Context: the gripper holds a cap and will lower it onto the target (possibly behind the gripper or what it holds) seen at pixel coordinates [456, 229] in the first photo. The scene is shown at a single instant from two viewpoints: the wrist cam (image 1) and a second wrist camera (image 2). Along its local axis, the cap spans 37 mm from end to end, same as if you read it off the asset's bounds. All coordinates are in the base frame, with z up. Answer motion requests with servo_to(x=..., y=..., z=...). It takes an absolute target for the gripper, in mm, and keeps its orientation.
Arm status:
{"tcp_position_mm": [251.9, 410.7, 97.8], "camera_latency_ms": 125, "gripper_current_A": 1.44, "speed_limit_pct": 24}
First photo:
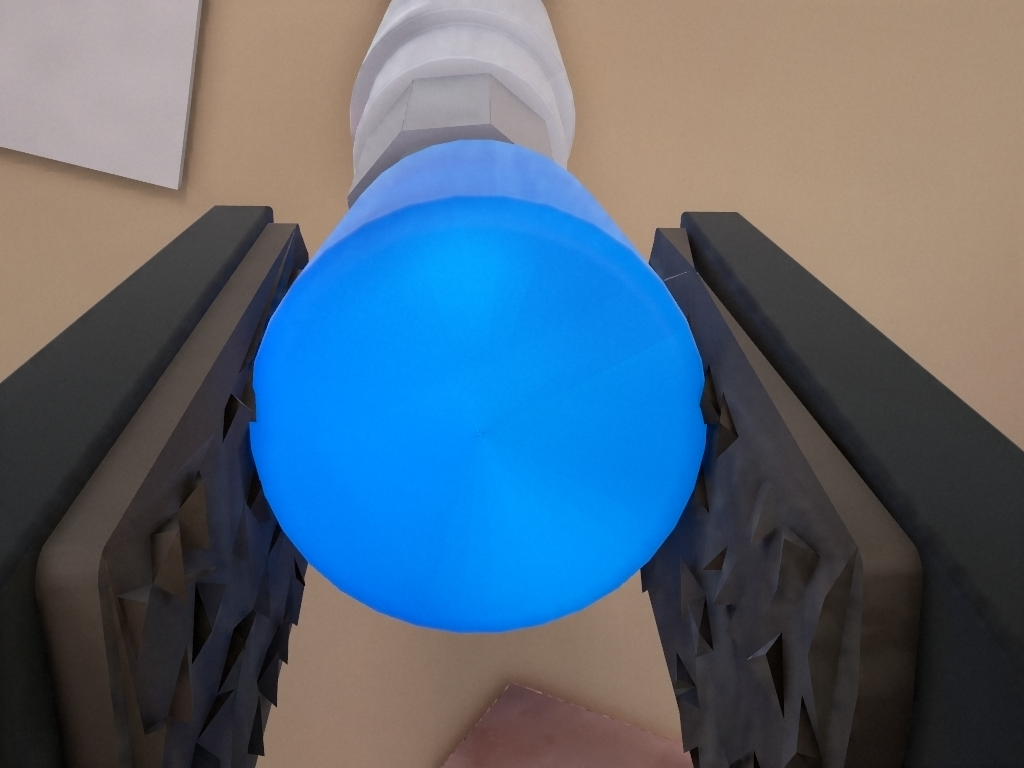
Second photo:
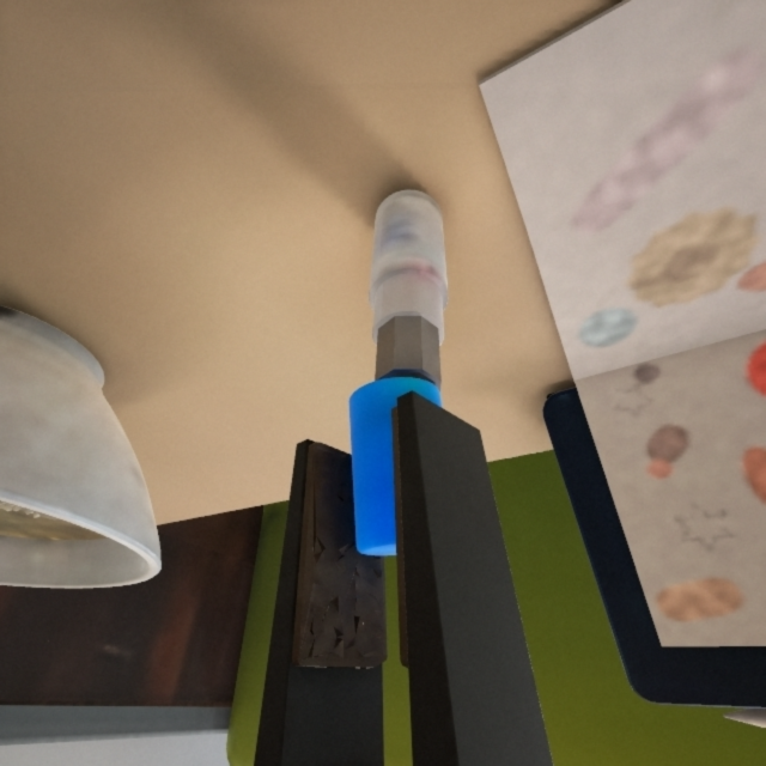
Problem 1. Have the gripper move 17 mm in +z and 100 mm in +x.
servo_to(x=351.9, y=410.7, z=114.8)
